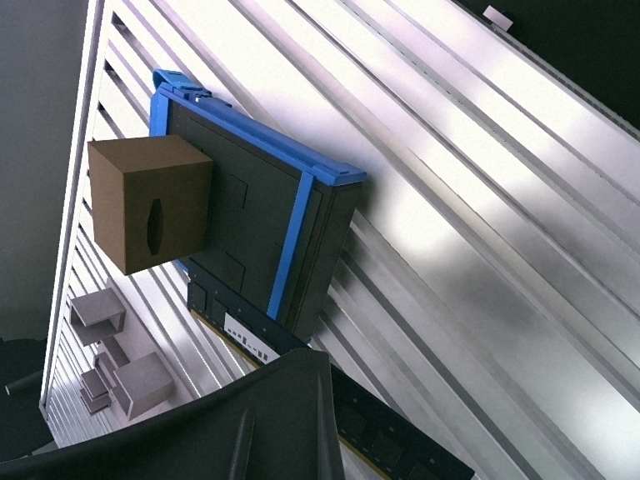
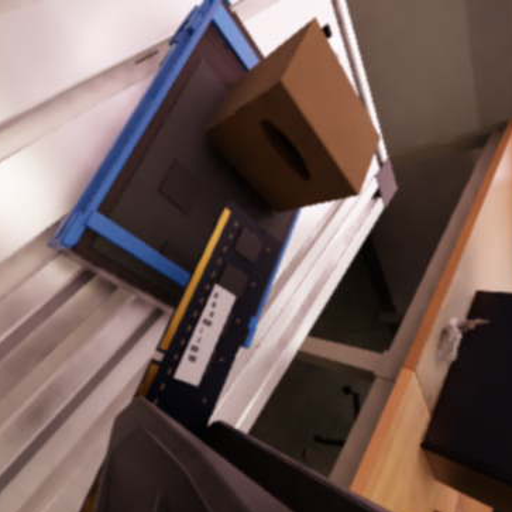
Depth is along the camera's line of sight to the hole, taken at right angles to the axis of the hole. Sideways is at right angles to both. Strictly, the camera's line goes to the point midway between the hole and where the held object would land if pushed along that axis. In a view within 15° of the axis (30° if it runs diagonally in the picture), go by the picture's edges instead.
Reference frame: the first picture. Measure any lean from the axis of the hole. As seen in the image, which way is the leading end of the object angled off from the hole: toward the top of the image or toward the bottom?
bottom
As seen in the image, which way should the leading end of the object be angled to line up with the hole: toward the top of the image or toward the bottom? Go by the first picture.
top
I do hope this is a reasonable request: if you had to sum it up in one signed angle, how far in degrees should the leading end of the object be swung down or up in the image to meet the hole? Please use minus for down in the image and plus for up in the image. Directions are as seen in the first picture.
+5°
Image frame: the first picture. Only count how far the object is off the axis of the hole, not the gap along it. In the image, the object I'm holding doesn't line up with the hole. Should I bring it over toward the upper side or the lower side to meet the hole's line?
upper
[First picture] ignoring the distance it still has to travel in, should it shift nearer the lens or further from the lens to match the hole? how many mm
further from the lens, 1 mm
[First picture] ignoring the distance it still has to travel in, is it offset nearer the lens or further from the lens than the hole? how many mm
nearer the lens, 1 mm
